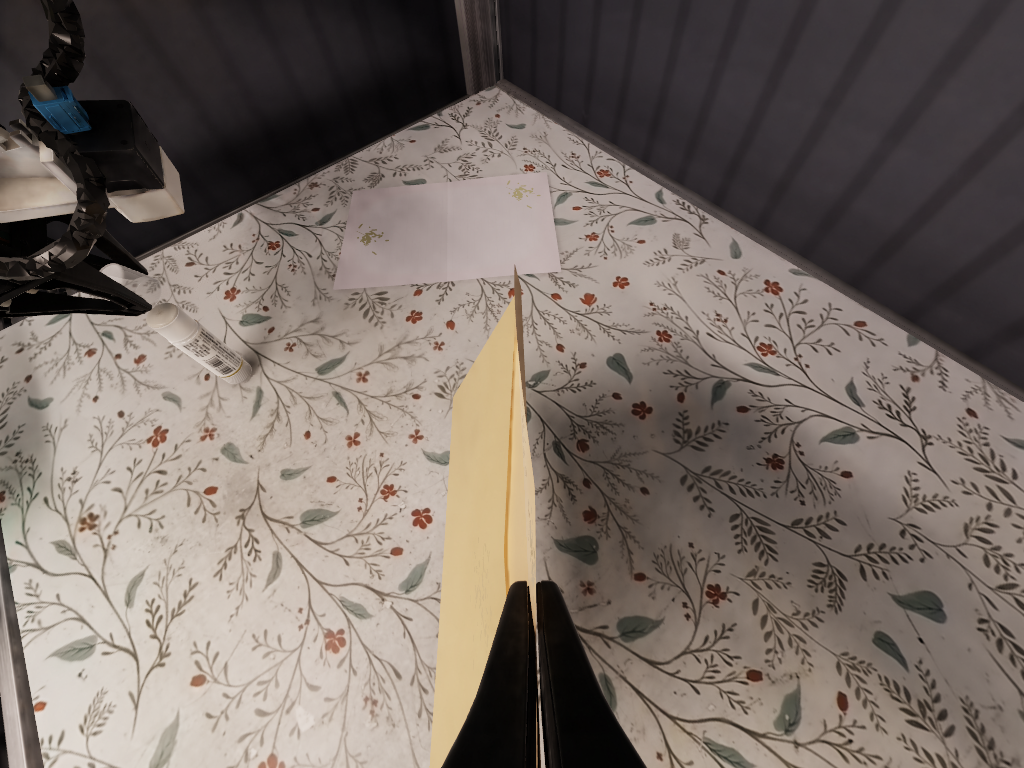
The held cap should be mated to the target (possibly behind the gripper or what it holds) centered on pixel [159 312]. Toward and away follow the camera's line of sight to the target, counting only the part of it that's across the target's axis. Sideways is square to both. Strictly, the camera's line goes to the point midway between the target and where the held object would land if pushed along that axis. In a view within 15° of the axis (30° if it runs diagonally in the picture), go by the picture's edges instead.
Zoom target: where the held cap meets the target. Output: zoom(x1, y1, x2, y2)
zoom(100, 250, 200, 350)
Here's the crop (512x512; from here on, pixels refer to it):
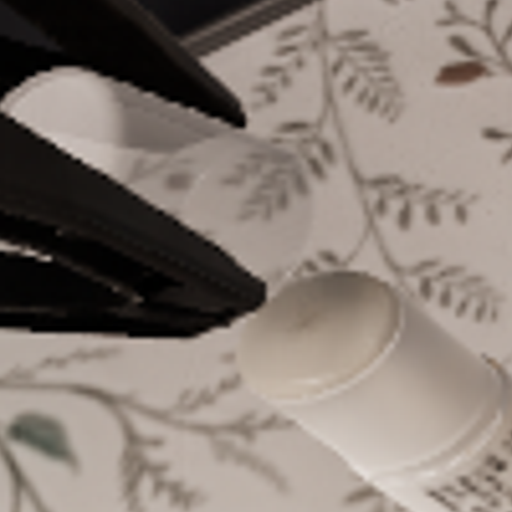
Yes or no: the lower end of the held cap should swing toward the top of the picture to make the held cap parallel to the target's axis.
no
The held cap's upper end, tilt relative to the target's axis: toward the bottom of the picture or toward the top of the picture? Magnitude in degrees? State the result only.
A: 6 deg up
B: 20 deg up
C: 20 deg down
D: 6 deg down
C
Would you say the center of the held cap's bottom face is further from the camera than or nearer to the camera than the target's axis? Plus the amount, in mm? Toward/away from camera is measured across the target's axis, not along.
further, 7 mm
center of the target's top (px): [302, 321]
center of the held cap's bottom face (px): [245, 227]
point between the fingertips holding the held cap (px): [208, 211]
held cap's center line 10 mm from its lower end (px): [168, 199]
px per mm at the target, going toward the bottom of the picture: 7.6
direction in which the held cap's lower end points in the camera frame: [0.21, 0.17, 0.96]
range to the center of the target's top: 40.7 cm
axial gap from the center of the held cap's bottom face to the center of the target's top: 11 mm
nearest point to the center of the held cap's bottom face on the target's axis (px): [238, 272]
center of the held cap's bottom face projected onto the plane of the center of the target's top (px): [308, 276]
